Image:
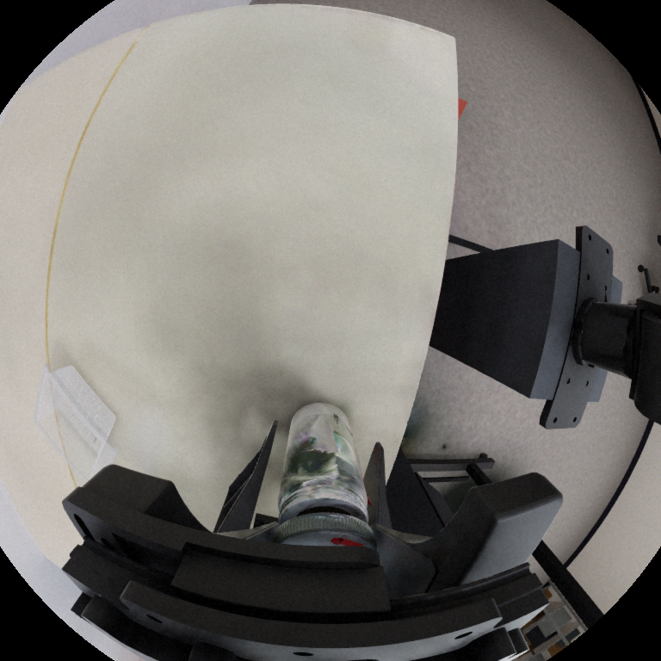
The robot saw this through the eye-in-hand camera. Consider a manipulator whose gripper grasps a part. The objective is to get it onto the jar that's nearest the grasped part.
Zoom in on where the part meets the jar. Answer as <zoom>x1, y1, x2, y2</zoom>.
<zoom>230, 430, 420, 620</zoom>
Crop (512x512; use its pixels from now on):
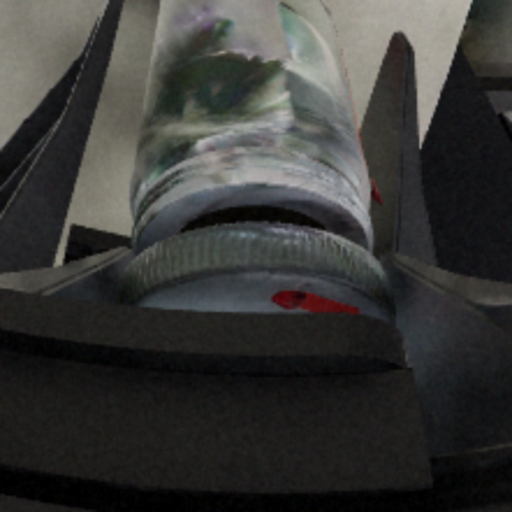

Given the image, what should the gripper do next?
Shift the part 9.5 mm towards the camera. Then push it straight on.
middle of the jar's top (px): (252, 262)
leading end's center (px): (253, 302)
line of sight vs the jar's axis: 50°
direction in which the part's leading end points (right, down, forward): [-0.05, -0.18, 0.98]
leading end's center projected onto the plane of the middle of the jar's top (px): (253, 291)
